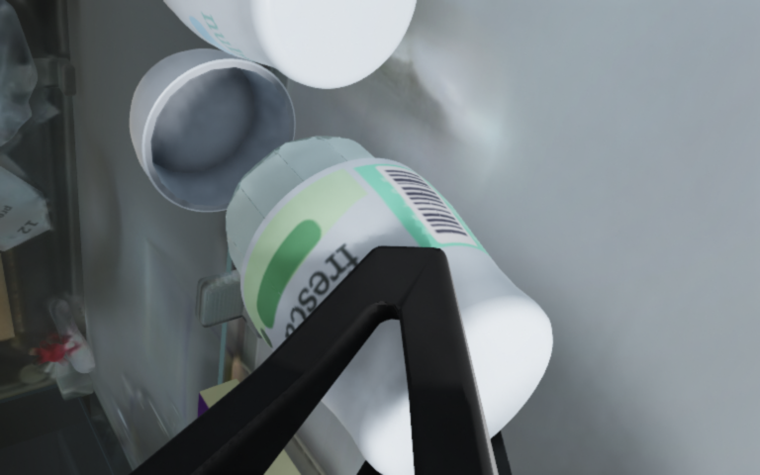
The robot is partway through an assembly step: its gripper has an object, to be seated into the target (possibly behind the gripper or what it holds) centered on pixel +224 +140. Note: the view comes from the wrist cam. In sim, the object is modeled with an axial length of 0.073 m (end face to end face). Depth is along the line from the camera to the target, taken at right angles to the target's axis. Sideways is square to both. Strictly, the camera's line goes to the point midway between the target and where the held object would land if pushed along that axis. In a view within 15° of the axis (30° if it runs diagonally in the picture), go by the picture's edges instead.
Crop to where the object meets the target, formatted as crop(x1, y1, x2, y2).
crop(60, 0, 450, 390)
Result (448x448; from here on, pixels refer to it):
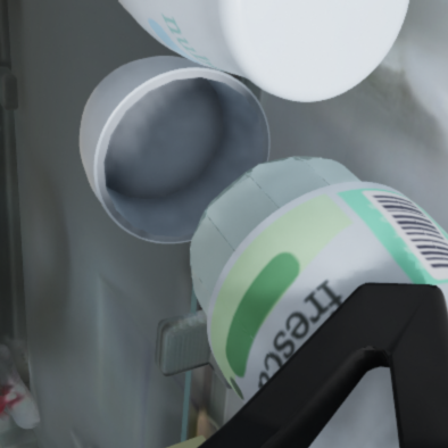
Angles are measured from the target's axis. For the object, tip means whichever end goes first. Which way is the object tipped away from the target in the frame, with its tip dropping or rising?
rising
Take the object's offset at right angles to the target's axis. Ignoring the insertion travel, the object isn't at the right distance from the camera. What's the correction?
Move it farther from the camera.
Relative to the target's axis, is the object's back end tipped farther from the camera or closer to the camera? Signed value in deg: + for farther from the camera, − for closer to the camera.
-1
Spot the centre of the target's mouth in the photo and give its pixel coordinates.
x=188, y=161
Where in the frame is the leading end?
x=281, y=241
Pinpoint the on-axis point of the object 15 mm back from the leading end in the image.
x=311, y=276
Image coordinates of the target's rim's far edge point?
x=238, y=205
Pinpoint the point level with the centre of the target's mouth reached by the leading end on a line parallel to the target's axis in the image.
x=184, y=154
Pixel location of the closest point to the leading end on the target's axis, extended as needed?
x=285, y=248
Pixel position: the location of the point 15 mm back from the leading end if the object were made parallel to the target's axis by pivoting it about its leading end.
x=315, y=273
